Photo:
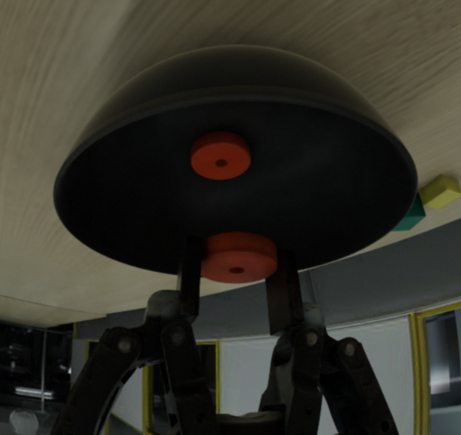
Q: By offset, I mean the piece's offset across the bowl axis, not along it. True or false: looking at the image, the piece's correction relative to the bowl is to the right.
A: True
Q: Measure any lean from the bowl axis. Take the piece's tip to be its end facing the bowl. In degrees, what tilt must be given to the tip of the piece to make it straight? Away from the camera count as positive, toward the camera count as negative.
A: -7°
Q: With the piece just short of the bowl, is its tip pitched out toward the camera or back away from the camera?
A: Back away from the camera
